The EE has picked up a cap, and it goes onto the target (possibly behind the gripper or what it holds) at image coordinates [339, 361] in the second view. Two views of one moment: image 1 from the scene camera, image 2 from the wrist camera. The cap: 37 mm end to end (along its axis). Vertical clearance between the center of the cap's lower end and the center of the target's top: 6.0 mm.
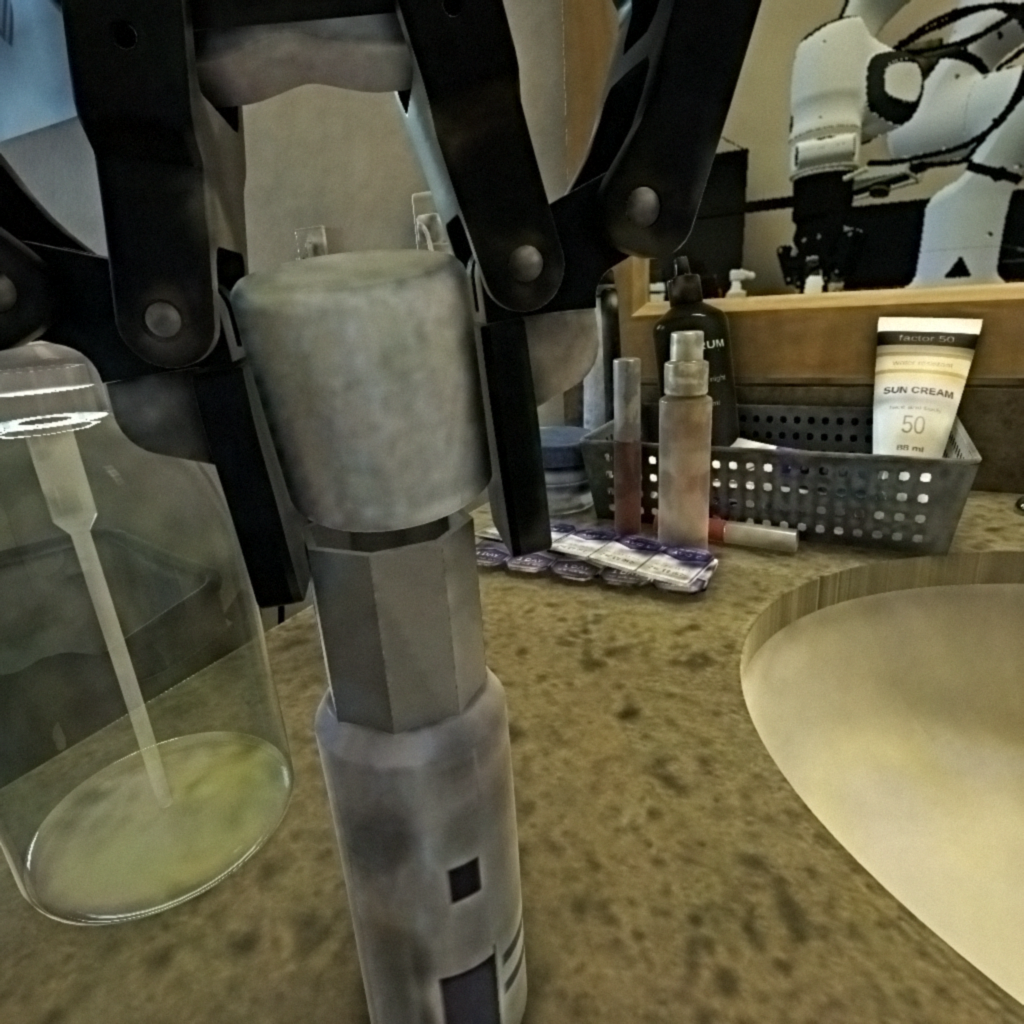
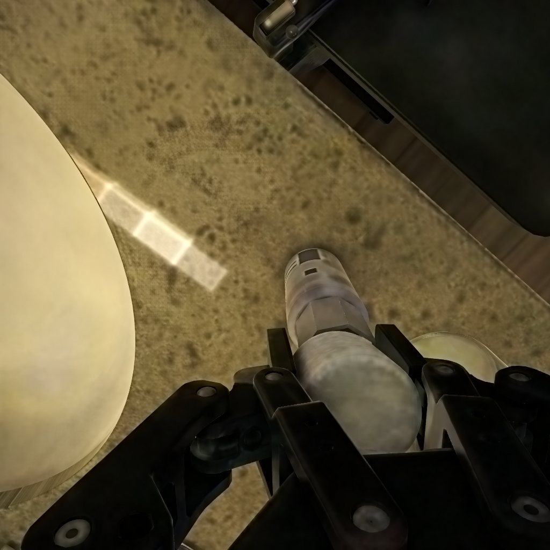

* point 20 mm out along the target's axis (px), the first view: [371, 408]
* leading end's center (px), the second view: [335, 377]
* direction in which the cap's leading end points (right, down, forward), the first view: [0.08, 0.85, 0.52]
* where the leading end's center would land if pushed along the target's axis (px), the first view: [399, 515]
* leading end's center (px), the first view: [395, 483]
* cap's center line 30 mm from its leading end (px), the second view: [355, 407]

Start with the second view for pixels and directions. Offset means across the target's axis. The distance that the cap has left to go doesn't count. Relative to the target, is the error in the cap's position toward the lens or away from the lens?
Away from the lens
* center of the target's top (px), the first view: [386, 523]
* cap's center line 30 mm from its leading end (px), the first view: [361, 312]

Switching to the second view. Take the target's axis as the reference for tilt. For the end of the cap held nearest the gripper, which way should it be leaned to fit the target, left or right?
left

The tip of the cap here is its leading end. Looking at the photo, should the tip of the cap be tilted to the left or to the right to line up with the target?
To the right.

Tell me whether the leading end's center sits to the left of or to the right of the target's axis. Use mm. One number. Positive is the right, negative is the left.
-3.0

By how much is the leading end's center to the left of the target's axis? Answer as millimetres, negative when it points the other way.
+3.0
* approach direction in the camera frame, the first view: [0.06, 0.95, 0.32]

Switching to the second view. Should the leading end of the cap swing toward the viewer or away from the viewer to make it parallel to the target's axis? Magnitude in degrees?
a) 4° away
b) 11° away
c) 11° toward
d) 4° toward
c

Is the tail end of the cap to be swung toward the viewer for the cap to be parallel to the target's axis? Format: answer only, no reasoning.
no
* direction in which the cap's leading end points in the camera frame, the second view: [-0.05, -0.05, 1.00]
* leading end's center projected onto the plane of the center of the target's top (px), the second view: [333, 369]
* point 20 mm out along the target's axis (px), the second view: [348, 389]
